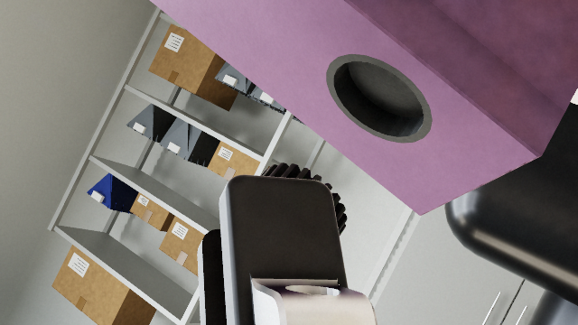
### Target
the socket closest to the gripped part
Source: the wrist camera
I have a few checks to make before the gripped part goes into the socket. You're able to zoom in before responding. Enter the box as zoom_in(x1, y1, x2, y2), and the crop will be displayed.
zoom_in(220, 10, 470, 260)
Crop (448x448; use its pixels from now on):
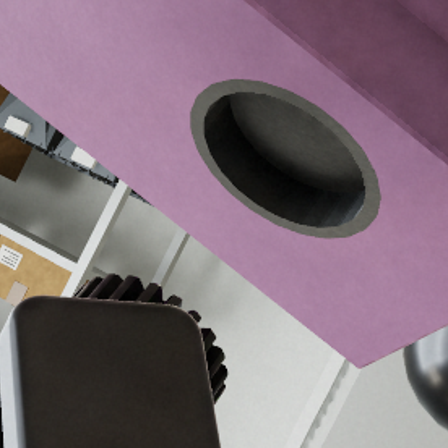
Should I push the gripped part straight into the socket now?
Not yet. Tilt the gripped part's tail end 13° away from the camera, pivoting on its leading end. Then slide it straight in.
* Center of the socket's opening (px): (281, 162)
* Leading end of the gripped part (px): (150, 341)
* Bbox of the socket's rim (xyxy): [203, 92, 365, 227]
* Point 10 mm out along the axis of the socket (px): (244, 214)
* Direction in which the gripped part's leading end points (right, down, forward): [0.50, -0.61, 0.62]
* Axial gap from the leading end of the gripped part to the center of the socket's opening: 32.6 mm
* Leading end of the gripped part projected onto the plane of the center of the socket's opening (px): (280, 162)
